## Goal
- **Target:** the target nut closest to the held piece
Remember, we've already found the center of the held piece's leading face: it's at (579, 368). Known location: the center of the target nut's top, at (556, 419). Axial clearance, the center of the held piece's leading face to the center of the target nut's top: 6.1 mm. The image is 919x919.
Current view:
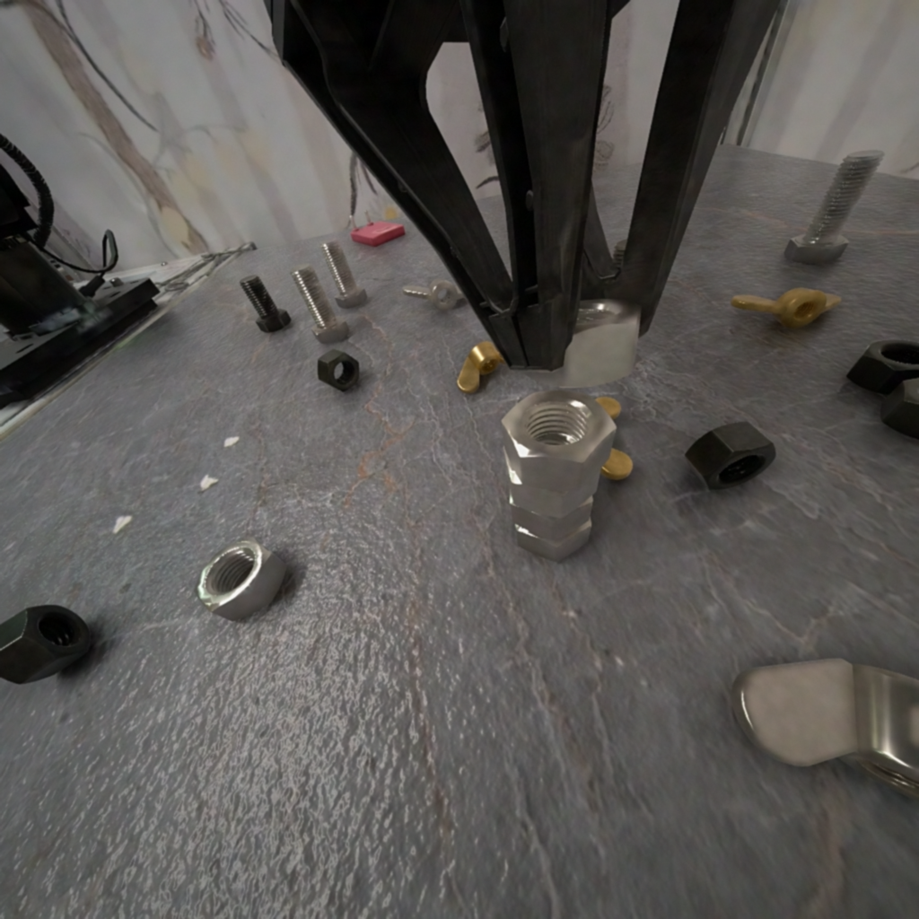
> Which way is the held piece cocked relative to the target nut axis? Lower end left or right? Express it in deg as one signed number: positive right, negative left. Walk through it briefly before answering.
Lower end at (579, 368)
10 mm back along its center line: (580, 326)
If it were straight, that would be at (583, 329)
The difference has a component of 3.3 px left
At about 4.73 px/mm, that's 3.3 / 4.73 = 0.7 mm
Its rear end leans asin(0.7 / 10) = 4° that way, so its lower end points right
Final answer: 4
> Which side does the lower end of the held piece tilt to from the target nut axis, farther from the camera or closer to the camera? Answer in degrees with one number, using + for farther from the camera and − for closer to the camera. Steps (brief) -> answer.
If it were straight, the held piece would be seen about 56° from end-on
It's seen about 68° from end-on
Its rear end leans 68 - 56 = 12° farther from the camera, so its lower end points closer to the camera
Final answer: -12
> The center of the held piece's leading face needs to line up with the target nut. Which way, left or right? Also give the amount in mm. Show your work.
Lower end at (579, 368), target nut at (556, 419)
Gap along the axis ≈ 6.1 mm
Pushed straight on, it lands at (577, 388)
Its miss has a component of 18.4 px right
Scale that way ≈ 4.23 px/mm
Offset = 18.4 / 4.23 = 4.3 mm
Final answer: 4.3 mm left
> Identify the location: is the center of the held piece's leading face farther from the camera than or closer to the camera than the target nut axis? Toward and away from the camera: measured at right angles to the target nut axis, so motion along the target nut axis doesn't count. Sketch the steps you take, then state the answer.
Lower end at (579, 368), target nut at (556, 419)
Gap along the axis ≈ 6.1 mm
Pushed straight on, it lands at (577, 388)
Its miss has a component of 30.9 px farther from the camera
Scale that way ≈ 2.61 px/mm
Offset = 30.9 / 2.61 = 11.8 mm
Final answer: Farther
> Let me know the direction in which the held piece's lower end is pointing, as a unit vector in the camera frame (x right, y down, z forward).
[0.18, 0.81, 0.56]
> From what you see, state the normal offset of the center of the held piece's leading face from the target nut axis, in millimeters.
12.6
